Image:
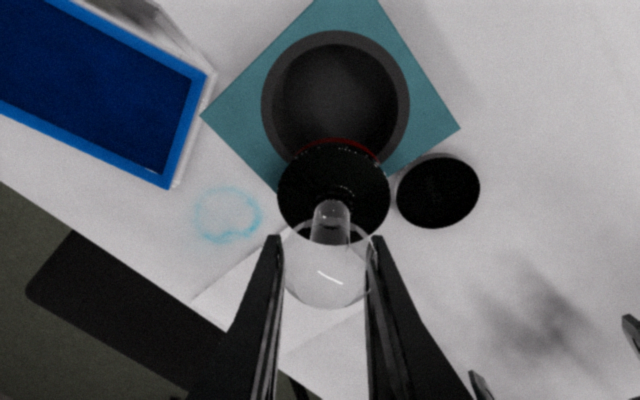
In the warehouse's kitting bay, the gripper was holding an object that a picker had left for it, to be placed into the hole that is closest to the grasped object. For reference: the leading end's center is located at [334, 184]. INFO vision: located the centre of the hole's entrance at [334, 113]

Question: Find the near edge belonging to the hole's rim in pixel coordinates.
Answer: [339, 44]
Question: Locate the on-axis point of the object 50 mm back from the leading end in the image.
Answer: [329, 247]
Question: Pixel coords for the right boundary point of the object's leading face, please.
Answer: [384, 188]
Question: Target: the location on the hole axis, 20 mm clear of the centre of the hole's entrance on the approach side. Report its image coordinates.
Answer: [332, 126]
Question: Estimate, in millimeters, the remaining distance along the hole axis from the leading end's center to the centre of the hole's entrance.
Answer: Hard to tell from nearly end-on: probably 0 to 8 mm. A side view would help.
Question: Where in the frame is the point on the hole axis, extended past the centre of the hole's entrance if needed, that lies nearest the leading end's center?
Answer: [333, 115]
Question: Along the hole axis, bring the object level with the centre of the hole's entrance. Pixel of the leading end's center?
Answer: [334, 181]
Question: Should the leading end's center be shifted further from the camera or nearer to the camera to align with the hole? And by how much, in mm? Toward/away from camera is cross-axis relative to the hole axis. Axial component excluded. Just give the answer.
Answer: Nearer, 34.3 mm
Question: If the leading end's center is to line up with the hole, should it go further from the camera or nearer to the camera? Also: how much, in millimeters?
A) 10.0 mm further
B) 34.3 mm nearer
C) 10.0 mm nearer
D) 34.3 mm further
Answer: B
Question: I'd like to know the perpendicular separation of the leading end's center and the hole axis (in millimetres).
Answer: 34.4 mm
